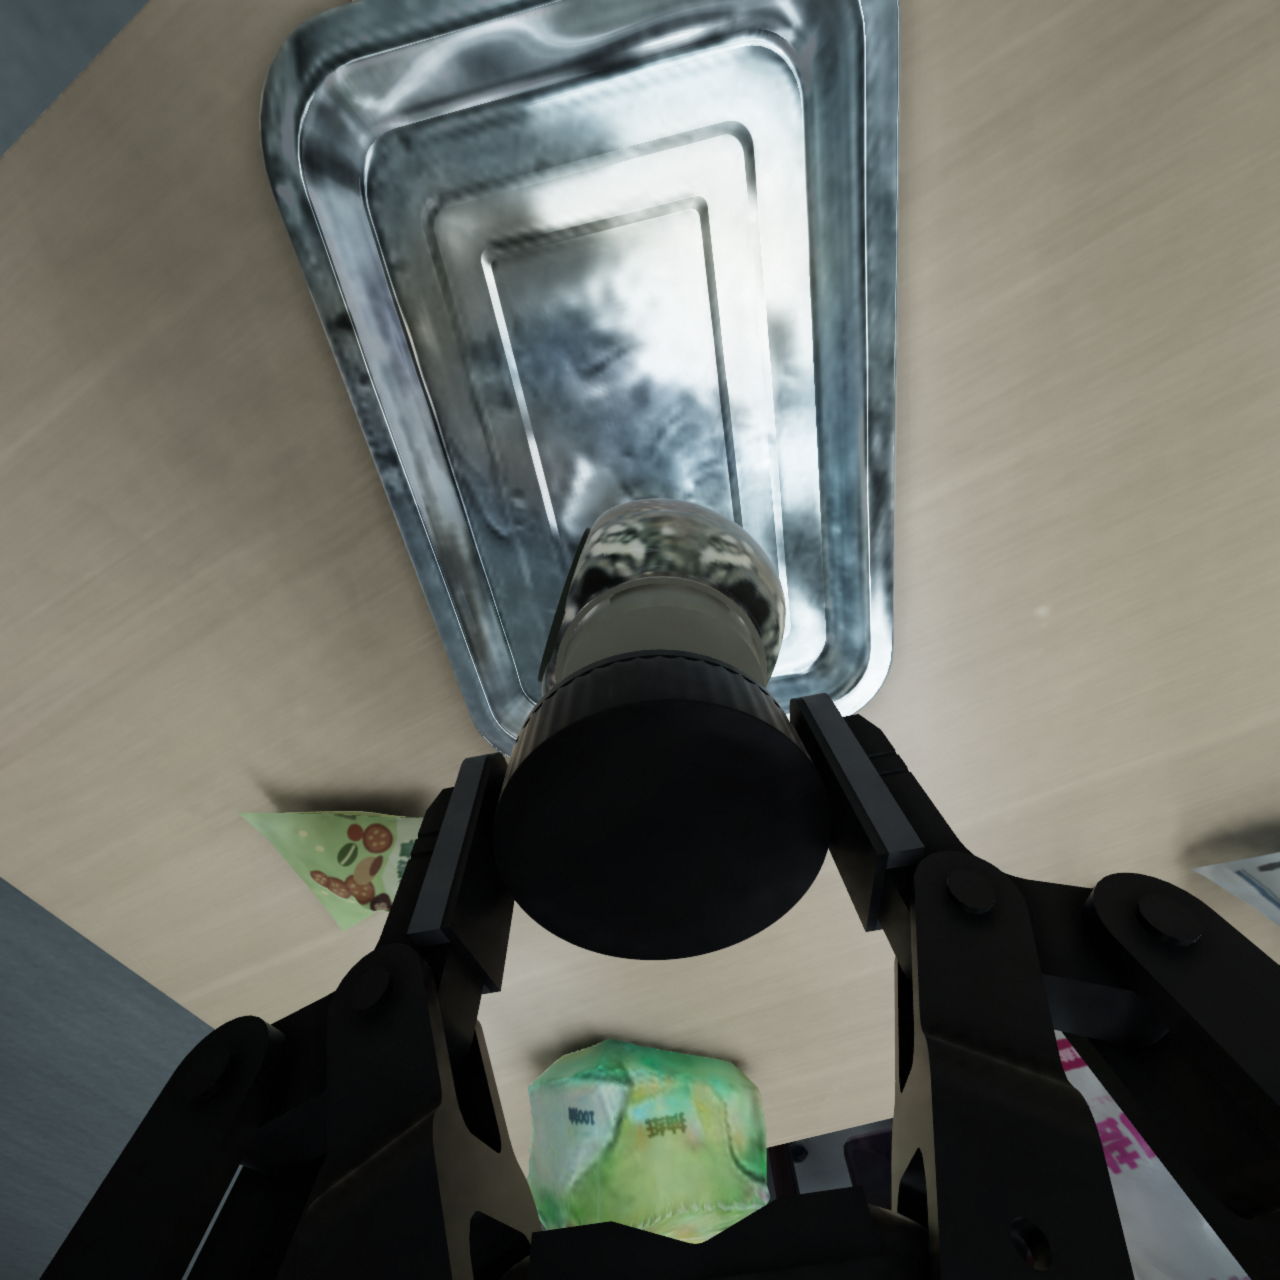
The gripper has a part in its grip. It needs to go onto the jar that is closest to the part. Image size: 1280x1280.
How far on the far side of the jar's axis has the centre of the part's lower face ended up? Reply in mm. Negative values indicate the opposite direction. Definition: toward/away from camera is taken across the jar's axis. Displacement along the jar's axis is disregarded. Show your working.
Leading end at (655, 779), jar at (662, 703)
Gap along the axis ≈ 26.1 mm
Pushed straight on, it lands at (654, 716)
Its miss has a component of 13.0 px further from the camera
Scale that way ≈ 3.2 px/mm
Offset = 13.0 / 3.2 = 4.1 mm
Final answer: 4.1

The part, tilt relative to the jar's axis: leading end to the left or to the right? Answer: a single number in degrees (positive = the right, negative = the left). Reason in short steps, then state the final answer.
Leading end at (655, 779)
10 mm back along its center line: (658, 811)
If it were straight, that would be at (656, 811)
The difference has a component of 2.8 px to the right
At about 4.93 px/mm, that's 2.8 / 4.93 = 0.6 mm
Its rear end leans asin(0.6 / 10) = 3° that way, so its leading end points to the left
Final answer: -3

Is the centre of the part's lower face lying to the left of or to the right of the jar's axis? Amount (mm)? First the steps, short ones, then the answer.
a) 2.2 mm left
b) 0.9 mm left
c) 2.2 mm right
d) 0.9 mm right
Leading end at (655, 779), jar at (662, 703)
Gap along the axis ≈ 26.1 mm
Pushed straight on, it lands at (654, 716)
Its miss has a component of 8.1 px to the left
Scale that way ≈ 3.7 px/mm
Offset = 8.1 / 3.7 = 2.2 mm
Final answer: a

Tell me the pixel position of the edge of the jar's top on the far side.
(664, 786)

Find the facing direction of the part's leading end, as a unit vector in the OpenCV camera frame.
[-0.04, -0.38, 0.92]

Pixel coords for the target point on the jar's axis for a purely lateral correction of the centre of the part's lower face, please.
(665, 763)
